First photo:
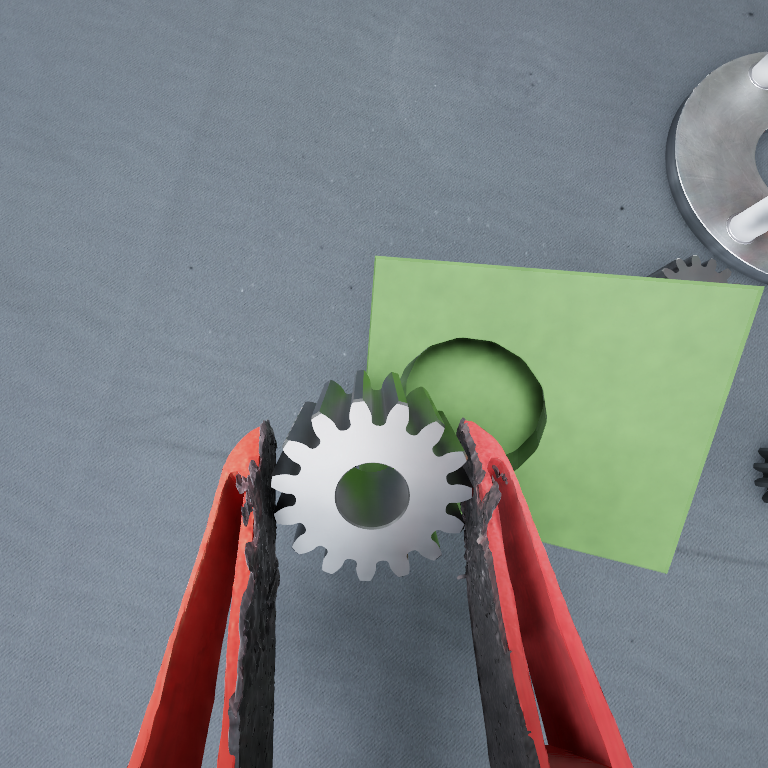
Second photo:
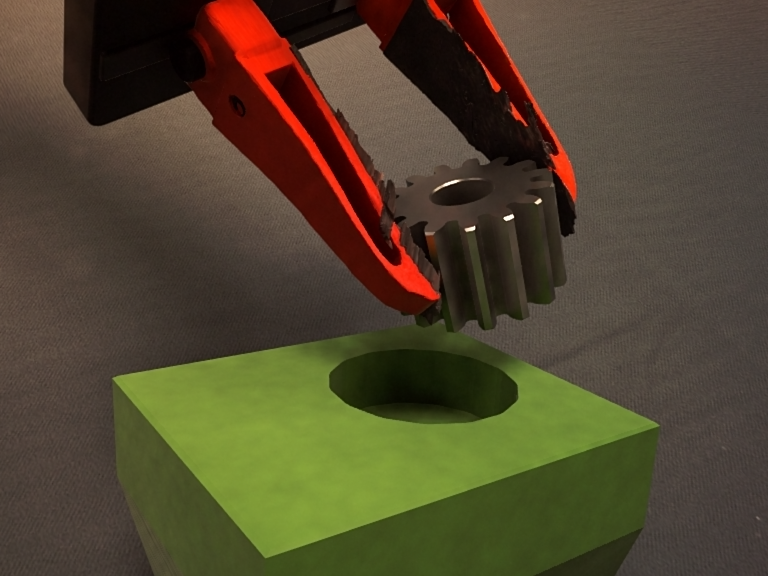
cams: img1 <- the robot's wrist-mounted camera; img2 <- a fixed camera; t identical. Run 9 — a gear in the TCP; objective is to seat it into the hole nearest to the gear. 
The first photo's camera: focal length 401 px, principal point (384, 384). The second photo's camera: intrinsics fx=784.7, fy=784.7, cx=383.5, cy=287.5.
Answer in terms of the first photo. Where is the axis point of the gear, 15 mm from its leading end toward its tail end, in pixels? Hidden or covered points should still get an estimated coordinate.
(371, 472)
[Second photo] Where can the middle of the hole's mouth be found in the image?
(423, 382)
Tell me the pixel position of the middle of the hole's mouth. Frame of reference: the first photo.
(465, 412)
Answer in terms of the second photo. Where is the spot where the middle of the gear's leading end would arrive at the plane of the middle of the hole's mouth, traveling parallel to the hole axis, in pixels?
(473, 356)
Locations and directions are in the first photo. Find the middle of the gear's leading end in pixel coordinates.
(371, 446)
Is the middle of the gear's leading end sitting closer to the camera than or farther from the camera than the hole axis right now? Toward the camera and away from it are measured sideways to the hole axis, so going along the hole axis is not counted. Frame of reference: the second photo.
Farther
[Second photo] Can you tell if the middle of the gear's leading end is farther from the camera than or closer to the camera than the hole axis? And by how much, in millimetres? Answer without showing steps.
20 mm farther
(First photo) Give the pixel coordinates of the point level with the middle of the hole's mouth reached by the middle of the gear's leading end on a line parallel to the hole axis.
(391, 423)
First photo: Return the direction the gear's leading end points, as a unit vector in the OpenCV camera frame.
[-0.04, -0.26, 0.96]
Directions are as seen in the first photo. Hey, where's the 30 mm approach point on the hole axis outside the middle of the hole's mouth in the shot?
(449, 454)
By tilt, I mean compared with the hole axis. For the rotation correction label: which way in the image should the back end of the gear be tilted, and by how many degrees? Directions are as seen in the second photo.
Right, 14°
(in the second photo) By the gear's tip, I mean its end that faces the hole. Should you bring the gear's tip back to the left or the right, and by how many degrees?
The left, 14°
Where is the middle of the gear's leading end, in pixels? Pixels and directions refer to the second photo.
(479, 286)
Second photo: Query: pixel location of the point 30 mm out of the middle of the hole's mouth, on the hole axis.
(431, 256)
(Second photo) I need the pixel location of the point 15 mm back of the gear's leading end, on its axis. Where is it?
(469, 232)
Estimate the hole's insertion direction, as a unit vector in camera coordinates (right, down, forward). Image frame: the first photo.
[0.30, -0.24, 0.92]
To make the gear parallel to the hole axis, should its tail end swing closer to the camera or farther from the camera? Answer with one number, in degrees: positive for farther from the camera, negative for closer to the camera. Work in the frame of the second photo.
14
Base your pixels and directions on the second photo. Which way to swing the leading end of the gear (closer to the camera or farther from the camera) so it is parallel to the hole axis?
Closer
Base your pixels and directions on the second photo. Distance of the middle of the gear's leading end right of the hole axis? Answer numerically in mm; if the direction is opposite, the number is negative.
12
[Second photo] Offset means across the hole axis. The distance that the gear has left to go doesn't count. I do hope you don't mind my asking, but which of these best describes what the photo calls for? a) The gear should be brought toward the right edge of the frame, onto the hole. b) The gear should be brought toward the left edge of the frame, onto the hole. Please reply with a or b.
b
